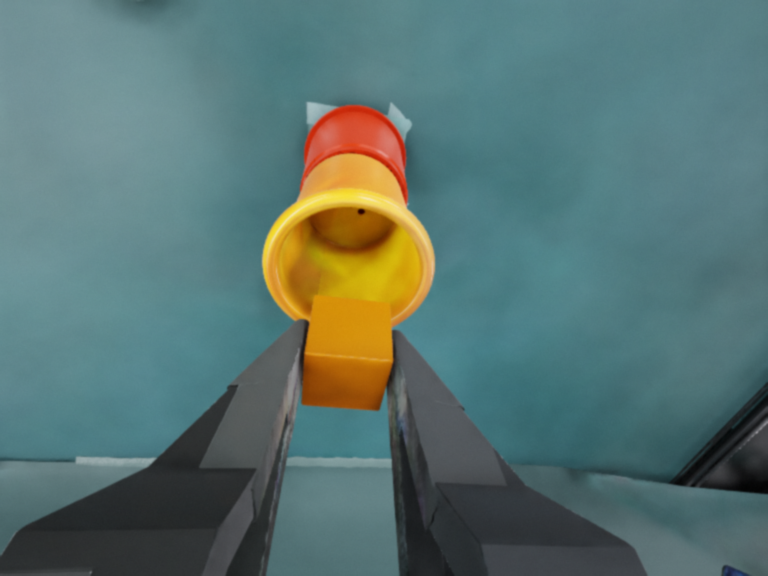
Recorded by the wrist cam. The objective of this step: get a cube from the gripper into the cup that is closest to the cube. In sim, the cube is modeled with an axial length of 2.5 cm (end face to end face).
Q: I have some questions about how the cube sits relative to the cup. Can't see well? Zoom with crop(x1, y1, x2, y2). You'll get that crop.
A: crop(170, 110, 460, 400)
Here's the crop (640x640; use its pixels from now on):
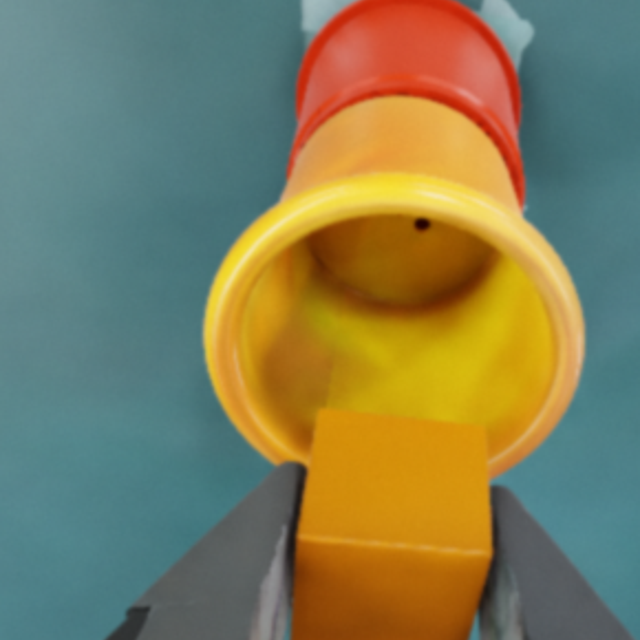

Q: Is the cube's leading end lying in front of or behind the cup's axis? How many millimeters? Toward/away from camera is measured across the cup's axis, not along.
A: 12.7 mm behind

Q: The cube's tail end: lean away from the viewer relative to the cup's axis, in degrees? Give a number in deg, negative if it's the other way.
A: 5

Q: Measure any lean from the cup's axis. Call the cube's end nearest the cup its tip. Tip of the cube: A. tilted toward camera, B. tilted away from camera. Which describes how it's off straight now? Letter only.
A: A

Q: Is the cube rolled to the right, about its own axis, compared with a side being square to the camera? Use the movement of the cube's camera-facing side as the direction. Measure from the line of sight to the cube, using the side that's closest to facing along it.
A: Yes
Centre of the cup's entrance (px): (395, 366)
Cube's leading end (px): (394, 474)
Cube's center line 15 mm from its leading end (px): (389, 549)
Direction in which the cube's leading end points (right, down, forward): [-0.02, -0.64, 0.77]

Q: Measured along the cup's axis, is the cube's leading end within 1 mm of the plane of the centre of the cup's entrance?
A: No
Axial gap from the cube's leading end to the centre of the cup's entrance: 11.0 mm
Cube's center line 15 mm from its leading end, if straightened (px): (391, 543)
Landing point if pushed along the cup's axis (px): (395, 430)
